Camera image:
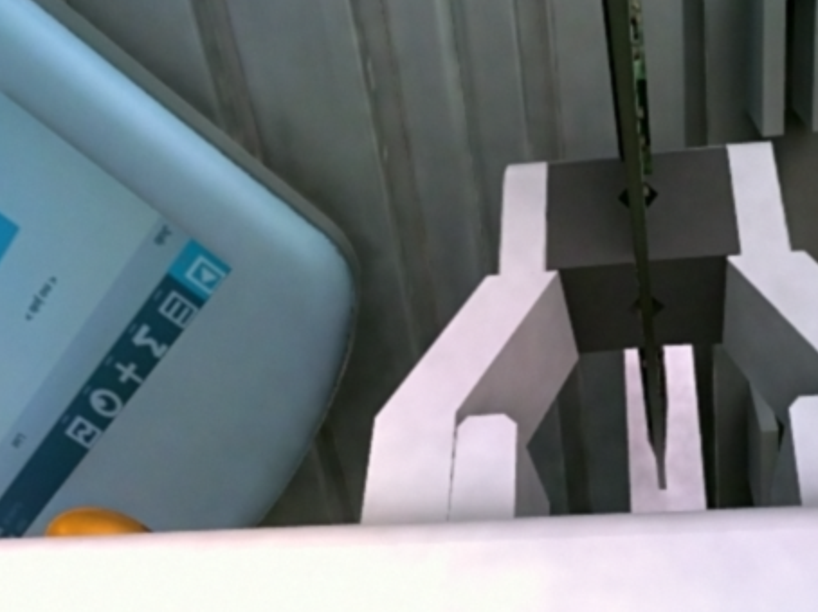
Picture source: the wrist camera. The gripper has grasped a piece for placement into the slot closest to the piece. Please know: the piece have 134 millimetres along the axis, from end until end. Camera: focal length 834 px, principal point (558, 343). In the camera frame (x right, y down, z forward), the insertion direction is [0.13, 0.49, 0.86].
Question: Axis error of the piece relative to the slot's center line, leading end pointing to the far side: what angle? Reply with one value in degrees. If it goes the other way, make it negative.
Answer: +2
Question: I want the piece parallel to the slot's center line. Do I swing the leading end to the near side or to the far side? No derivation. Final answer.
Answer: Near side
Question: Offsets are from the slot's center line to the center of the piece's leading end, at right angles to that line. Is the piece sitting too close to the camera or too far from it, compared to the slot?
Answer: Too close
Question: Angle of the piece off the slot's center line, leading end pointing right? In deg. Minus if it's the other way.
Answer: 0
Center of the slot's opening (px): (655, 381)
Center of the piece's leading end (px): (658, 412)
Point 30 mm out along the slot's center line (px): (650, 306)
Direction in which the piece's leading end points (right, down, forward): [0.14, 0.47, 0.87]
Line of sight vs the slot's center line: 27°
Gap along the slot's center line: 11.1 mm
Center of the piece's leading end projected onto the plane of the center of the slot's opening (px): (659, 435)
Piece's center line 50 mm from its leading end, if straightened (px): (648, 263)
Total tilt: 2°
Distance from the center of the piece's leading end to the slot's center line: 12.4 mm
